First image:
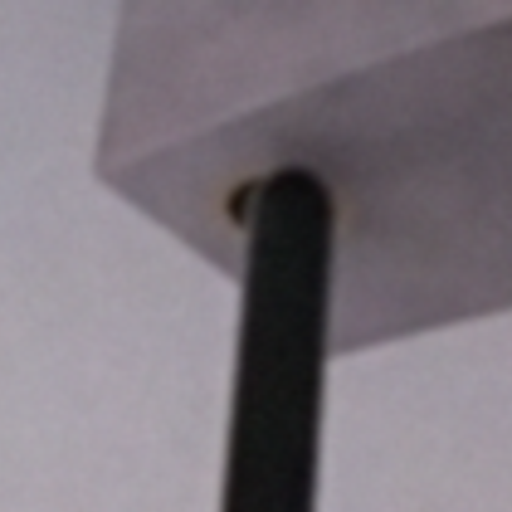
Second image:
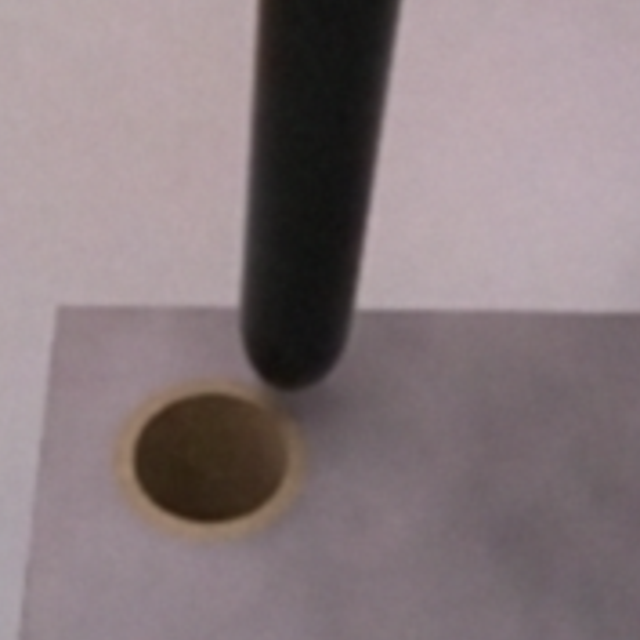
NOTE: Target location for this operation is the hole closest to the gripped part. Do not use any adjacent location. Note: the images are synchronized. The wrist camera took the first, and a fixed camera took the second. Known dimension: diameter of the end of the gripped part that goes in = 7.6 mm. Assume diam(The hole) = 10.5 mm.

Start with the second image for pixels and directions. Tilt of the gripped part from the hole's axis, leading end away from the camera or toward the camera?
toward
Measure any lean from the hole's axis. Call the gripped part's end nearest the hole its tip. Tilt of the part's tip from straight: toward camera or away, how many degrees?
Toward, 1.9°
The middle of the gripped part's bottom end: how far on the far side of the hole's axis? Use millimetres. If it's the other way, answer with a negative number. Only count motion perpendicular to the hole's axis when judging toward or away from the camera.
5.5
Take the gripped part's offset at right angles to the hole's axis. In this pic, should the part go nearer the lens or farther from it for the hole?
Nearer
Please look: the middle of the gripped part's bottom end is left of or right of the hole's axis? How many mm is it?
5.2 mm right
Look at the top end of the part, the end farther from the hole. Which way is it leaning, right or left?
Right
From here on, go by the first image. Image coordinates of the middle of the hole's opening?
(283, 209)
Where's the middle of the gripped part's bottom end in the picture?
(295, 171)
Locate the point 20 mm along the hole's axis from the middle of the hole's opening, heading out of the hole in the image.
(270, 367)
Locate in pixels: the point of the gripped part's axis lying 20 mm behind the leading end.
(283, 328)
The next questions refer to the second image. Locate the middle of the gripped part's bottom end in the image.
(289, 378)
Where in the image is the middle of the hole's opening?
(211, 456)
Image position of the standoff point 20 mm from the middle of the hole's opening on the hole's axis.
(209, 257)
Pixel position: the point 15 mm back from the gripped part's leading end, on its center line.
(305, 224)
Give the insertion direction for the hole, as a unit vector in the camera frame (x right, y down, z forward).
[-0.08, 0.62, 0.78]
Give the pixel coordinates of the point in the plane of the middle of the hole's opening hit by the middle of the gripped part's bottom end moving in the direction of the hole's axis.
(288, 391)
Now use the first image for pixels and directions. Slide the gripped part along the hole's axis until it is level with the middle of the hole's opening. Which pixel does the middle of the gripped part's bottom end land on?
(296, 160)
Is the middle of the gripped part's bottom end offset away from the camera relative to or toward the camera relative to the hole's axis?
toward
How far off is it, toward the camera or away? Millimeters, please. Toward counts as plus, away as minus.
+7.5 mm
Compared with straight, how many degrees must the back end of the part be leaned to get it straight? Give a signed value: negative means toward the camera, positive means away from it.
+2.5°
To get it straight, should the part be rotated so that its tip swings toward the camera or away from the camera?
Toward the camera
